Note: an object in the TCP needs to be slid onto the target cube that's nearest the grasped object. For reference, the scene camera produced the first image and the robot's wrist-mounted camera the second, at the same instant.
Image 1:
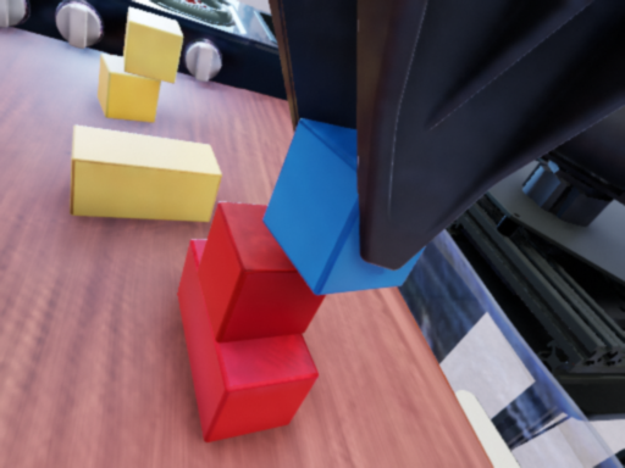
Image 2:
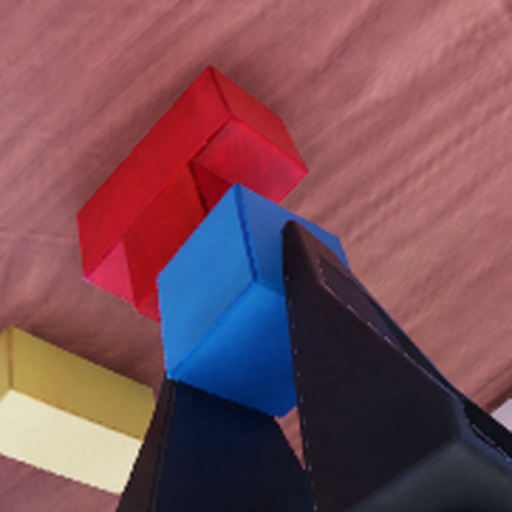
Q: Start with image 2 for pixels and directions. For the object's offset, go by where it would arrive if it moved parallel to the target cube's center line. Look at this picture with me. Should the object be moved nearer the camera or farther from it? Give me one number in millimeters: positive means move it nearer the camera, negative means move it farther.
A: -14.5 mm
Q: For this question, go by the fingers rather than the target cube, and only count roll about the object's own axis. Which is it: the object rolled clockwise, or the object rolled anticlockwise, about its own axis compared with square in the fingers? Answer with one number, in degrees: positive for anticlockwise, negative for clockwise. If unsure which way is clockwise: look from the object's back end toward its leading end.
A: 6
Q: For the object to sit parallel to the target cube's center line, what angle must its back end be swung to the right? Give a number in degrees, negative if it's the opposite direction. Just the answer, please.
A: 5
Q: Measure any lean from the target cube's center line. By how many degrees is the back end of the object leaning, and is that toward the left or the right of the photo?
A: 5°, toward the left.
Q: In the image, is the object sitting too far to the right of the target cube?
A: Yes
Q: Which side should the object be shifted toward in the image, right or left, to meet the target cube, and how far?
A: Left, 8.3 mm
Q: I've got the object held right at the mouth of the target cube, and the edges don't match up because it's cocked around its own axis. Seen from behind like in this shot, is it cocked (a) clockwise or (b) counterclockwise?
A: b
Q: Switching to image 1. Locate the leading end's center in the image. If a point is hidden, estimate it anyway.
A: (330, 253)
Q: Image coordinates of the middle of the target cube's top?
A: (279, 234)
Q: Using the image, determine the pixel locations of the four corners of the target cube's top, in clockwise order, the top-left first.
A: (216, 199), (306, 207), (344, 270), (241, 271)
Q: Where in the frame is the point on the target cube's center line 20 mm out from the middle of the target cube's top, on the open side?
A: (303, 175)
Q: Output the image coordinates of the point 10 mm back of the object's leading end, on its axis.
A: (345, 222)
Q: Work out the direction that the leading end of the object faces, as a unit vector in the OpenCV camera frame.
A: [-0.35, 0.81, 0.47]
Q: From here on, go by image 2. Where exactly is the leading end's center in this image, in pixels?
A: (247, 256)
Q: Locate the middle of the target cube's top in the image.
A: (221, 296)
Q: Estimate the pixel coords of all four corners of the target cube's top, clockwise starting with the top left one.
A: (214, 223), (308, 280), (227, 358), (131, 311)
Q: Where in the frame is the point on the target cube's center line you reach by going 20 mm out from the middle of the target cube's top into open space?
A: (241, 356)
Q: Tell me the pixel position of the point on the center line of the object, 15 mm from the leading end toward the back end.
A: (258, 305)
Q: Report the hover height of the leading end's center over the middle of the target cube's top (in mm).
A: 6.6
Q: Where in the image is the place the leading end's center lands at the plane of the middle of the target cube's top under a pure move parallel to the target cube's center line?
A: (240, 238)
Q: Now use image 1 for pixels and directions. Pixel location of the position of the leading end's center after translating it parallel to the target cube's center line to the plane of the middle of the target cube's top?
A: (321, 271)
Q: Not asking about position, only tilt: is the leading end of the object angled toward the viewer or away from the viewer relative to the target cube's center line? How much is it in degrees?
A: 5° toward
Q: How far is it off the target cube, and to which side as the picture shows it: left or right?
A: 14.9 mm to the right
